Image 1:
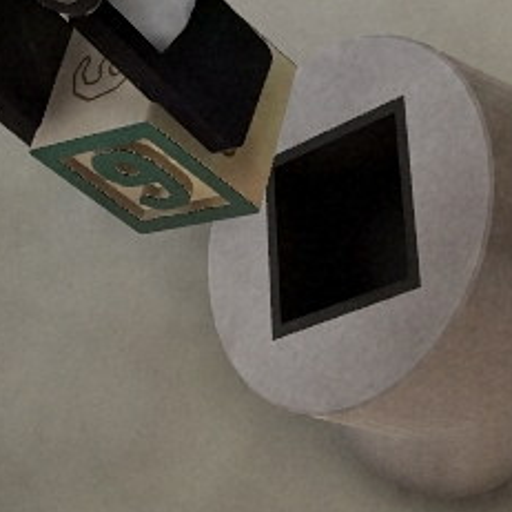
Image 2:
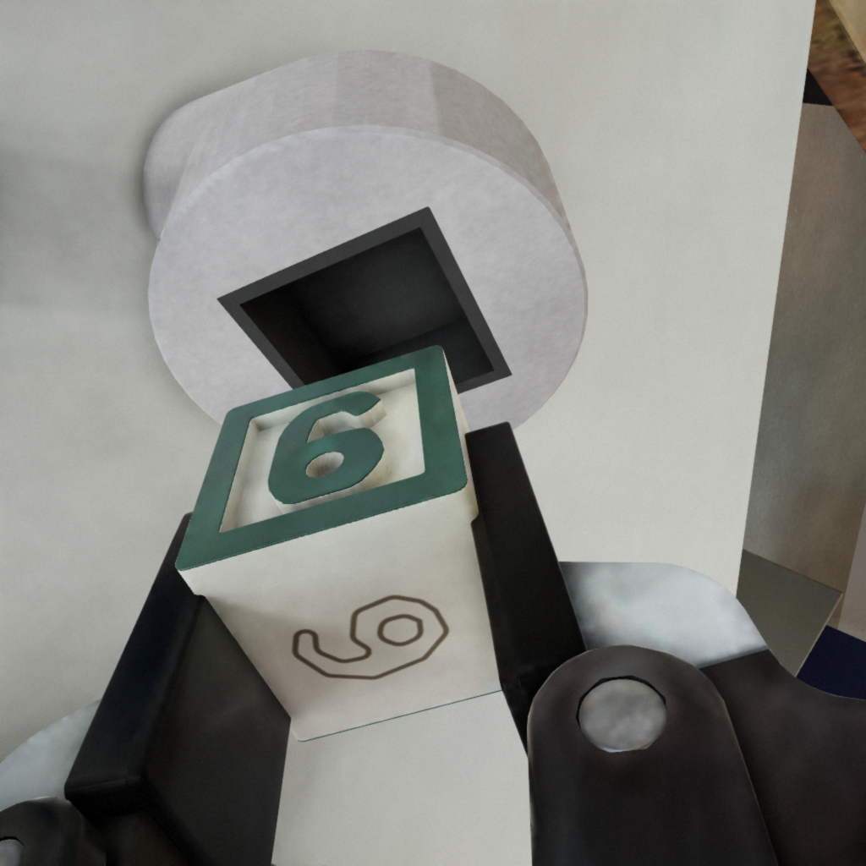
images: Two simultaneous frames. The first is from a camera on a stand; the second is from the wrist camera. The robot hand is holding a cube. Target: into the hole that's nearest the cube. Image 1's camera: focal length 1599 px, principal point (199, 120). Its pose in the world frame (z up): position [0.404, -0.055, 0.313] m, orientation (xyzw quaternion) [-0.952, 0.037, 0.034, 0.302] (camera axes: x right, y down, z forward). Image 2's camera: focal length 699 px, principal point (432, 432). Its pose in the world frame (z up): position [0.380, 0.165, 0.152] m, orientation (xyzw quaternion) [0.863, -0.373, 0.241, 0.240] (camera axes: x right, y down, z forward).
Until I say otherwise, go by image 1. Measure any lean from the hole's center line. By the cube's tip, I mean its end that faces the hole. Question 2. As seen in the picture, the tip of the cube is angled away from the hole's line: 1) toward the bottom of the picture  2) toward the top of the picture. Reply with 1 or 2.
1
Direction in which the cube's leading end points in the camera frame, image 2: [-0.08, -0.55, 0.83]
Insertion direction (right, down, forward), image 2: [-0.06, -0.74, 0.67]
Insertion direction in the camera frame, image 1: [0.74, 0.28, 0.61]
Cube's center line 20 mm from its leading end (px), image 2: (371, 565)
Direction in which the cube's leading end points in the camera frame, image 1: [0.64, 0.52, 0.57]
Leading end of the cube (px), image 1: (219, 152)
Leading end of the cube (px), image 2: (370, 465)
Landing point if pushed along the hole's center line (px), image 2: (370, 319)
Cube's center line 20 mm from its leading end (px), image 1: (147, 94)
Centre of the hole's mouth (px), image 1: (337, 219)
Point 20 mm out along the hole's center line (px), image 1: (263, 193)
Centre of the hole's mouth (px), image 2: (374, 339)
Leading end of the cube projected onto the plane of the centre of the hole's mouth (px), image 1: (341, 196)
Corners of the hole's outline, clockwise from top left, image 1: (273, 167), (394, 111), (409, 277), (280, 324)

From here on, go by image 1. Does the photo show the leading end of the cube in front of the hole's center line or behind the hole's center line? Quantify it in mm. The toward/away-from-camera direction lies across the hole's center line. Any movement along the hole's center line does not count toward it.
1 mm behind

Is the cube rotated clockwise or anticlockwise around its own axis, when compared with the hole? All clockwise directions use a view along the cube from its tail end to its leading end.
Clockwise

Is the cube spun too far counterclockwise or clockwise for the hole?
Clockwise

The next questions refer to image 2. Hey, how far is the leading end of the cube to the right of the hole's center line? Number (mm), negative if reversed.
-1

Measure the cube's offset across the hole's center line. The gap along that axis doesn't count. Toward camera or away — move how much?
4 mm away from the camera.

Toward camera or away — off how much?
4 mm toward the camera.
